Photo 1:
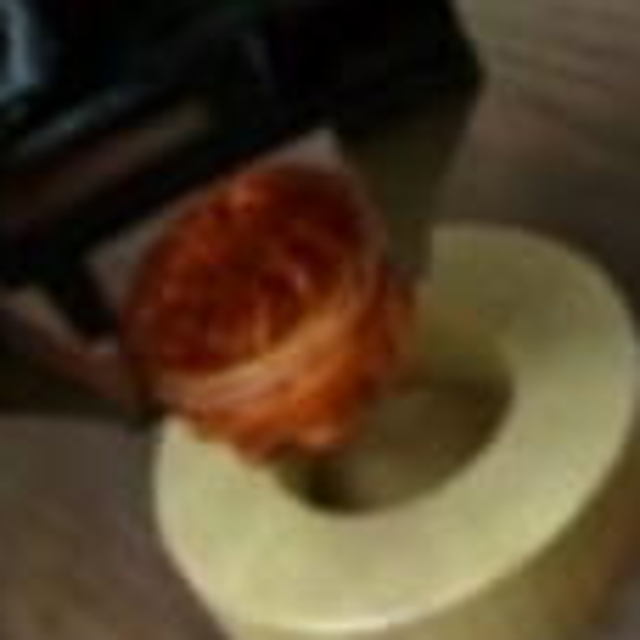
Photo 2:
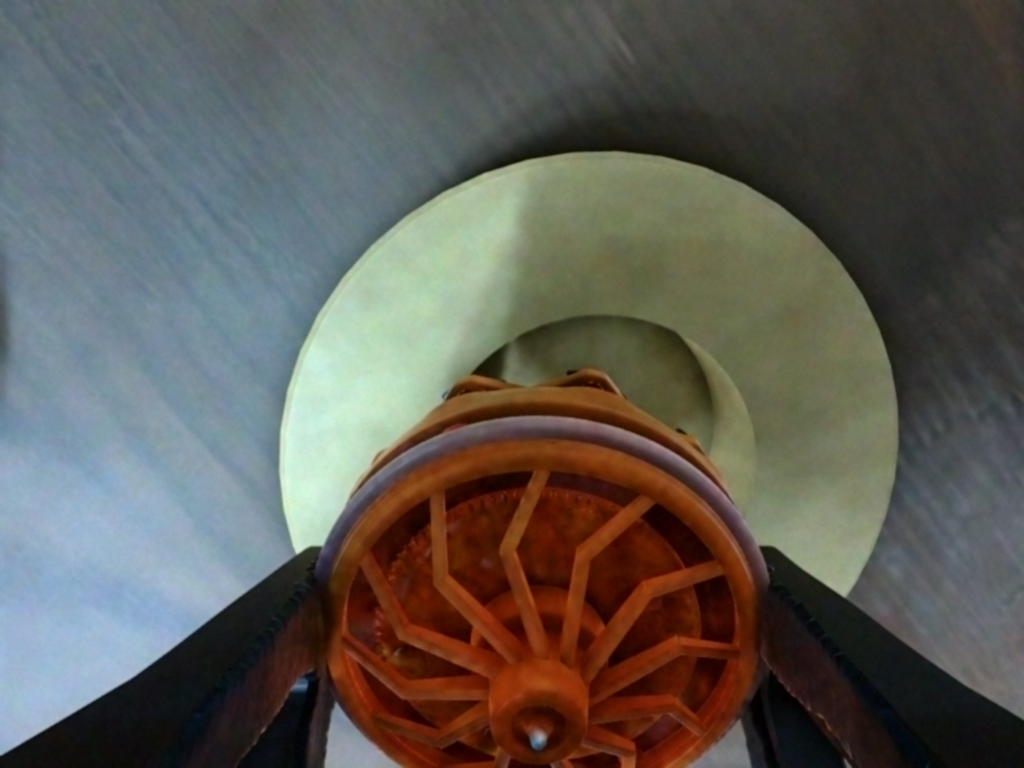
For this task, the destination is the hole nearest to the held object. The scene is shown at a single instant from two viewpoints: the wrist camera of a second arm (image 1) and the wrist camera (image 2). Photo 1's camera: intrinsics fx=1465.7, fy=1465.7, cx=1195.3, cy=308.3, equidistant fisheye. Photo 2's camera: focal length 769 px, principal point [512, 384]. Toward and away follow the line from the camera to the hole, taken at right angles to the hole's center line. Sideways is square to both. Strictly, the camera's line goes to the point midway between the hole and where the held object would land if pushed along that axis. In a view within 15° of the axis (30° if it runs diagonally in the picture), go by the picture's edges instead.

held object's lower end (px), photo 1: [298, 352]
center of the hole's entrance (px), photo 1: [386, 403]
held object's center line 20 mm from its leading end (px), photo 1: [250, 281]
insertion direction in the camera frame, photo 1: [-0.05, 0.72, 0.70]
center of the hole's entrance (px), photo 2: [595, 476]
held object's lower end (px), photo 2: [539, 532]
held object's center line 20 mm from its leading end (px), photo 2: [539, 624]
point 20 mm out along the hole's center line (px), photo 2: [618, 529]
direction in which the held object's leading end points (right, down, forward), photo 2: [0.04, -0.34, 0.94]
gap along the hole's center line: 20 mm
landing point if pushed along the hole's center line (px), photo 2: [528, 478]
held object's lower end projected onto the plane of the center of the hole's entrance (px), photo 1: [336, 427]

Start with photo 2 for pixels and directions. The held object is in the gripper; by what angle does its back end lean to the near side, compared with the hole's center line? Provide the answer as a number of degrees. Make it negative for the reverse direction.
-3.5

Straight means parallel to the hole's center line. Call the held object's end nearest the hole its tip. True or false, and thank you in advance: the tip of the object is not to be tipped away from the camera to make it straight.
False

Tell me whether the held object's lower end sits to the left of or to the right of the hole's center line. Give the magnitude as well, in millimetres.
11 mm left

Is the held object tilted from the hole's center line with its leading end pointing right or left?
right

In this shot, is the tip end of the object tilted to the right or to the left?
It's tilted to the right.

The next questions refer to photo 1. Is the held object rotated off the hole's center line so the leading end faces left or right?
right

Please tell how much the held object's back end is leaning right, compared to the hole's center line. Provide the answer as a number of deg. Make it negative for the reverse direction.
-5.9
